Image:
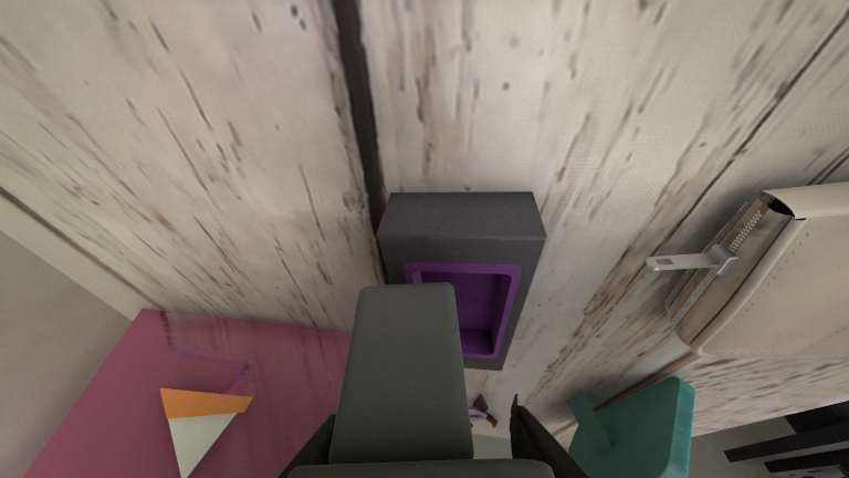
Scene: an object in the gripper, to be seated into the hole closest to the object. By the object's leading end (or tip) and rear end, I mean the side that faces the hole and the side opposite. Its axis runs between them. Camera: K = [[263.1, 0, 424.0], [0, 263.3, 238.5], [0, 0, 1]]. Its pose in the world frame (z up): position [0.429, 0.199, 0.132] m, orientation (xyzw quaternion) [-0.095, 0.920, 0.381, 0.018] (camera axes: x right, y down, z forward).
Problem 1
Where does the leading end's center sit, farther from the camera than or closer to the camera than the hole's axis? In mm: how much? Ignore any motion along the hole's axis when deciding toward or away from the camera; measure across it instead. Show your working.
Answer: Leading end at (413, 326), hole at (459, 320)
Gap along the axis ≈ 6.7 mm
Pushed straight in, it lands at (415, 313)
Its miss has a component of 3.3 px closer to the camera
Scale that way ≈ 1.06 px/mm
Offset = 3.3 / 1.06 = 3.1 mm
Final answer: closer, 3.1 mm
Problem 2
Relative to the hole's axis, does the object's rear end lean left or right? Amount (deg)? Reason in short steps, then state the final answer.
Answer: Leading end at (413, 326)
30 mm back along its center line: (412, 400)
If it were straight, that would be at (402, 400)
The difference has a component of 10.2 px right
At about 2.63 px/mm, that's 10.2 / 2.63 = 3.9 mm
Its rear end leans asin(3.9 / 30) = 7° that way, so its leading end points left
Final answer: right, 7°
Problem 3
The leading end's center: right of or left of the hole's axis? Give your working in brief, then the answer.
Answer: Leading end at (413, 326), hole at (459, 320)
Gap along the axis ≈ 6.7 mm
Pushed straight in, it lands at (415, 313)
Its miss has a component of 44.8 px left
Scale that way ≈ 2.09 px/mm
Offset = 44.8 / 2.09 = 21.4 mm
Final answer: left
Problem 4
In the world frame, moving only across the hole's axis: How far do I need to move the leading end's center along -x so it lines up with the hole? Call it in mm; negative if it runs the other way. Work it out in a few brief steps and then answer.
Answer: Move right ≈ 21.4 mm, along [-0.99, -0.16, 0.00]
Move farther from the camera ≈ 3.1 mm, along [-0.16, 0.99, 0.00]
x: 21.4 × -0.99 + 3.1 × -0.16 = -21.7 mm
Final answer: +21.7
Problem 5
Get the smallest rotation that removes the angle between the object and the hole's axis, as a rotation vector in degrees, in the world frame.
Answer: [-1, 7, 0]
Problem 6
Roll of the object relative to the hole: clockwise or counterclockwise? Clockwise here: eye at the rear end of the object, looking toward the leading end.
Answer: clockwise
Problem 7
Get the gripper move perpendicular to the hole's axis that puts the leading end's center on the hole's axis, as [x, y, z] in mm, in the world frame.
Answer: [-21.6, -0.3, 0.0]
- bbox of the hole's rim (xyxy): [411, 270, 512, 355]
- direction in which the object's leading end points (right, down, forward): [-0.02, -0.70, 0.71]
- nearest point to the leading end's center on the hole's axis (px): (459, 334)
